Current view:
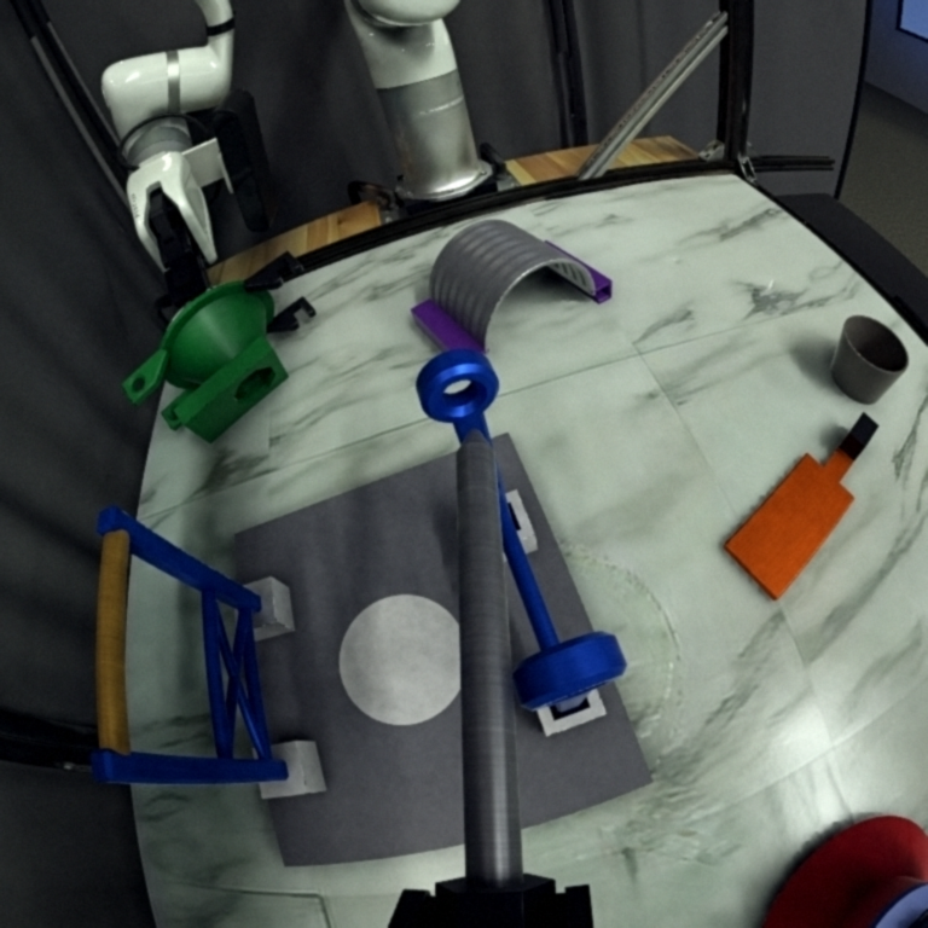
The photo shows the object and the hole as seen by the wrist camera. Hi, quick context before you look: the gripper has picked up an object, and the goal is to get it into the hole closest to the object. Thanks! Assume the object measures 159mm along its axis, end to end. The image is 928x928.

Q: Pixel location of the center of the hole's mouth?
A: (462, 399)
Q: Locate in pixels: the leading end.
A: (474, 433)
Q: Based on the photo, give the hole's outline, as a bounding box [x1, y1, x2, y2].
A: [439, 381, 485, 415]
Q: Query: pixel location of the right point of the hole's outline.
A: (485, 390)
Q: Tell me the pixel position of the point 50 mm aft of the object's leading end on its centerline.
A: (481, 575)
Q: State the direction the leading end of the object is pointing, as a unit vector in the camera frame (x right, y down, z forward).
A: [-0.02, -0.77, 0.64]
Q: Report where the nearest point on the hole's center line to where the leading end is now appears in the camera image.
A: (475, 432)
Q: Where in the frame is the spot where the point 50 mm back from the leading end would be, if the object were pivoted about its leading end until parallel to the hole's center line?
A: (529, 573)
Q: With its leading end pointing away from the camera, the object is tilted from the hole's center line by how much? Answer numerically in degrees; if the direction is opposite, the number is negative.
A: 8
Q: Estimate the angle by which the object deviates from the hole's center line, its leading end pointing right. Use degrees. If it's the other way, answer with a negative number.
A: 13
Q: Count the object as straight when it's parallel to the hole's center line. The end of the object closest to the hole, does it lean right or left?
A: It leans right.
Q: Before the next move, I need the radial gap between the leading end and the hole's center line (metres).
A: 0.0006 m
